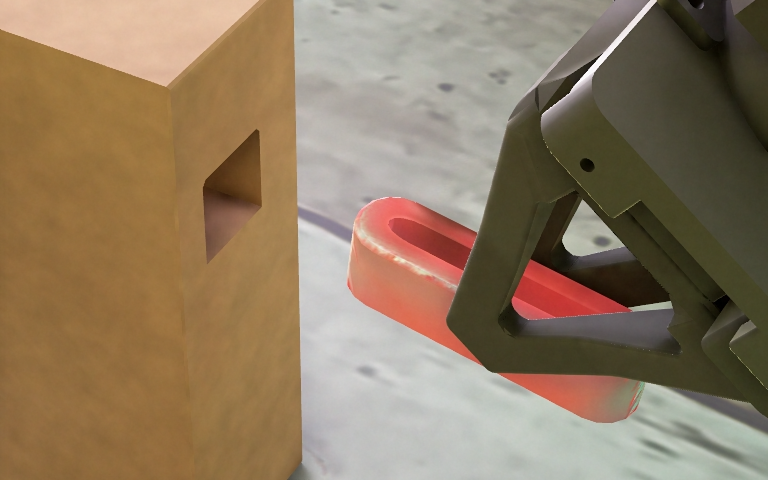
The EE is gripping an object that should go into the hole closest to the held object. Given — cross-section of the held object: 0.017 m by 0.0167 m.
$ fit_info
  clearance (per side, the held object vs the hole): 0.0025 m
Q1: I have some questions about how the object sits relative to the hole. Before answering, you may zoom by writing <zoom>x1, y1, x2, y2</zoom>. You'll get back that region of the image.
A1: <zoom>180, 0, 540, 360</zoom>
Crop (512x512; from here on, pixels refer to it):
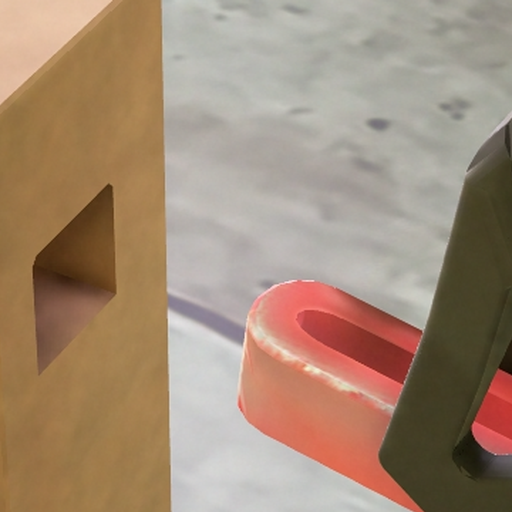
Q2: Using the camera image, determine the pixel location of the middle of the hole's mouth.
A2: [75, 277]
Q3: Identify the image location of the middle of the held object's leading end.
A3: [252, 333]
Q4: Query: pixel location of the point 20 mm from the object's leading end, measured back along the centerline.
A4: [373, 395]
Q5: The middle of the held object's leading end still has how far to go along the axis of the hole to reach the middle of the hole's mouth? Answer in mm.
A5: 29.7 mm
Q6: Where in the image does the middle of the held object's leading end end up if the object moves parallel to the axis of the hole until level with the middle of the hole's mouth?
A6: [74, 269]
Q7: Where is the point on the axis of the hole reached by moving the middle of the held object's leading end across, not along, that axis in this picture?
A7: [252, 342]
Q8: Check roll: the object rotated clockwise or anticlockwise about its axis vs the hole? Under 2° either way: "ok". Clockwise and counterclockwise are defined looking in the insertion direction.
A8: anticlockwise
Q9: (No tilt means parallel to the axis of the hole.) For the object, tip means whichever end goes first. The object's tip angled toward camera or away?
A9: toward
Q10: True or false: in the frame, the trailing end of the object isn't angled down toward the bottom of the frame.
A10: False
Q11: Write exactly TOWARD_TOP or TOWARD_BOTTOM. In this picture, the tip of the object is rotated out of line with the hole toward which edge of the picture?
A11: TOWARD_TOP
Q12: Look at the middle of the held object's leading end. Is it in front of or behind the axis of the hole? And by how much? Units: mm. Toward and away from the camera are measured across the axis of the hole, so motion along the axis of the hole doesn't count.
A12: in front, 1.2 mm
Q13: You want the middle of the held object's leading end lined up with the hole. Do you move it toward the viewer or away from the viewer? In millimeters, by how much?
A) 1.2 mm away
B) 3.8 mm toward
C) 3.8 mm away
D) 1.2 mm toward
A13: A
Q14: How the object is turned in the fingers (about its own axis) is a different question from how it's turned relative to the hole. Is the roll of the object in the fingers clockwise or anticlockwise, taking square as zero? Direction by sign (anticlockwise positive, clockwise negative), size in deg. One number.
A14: 4
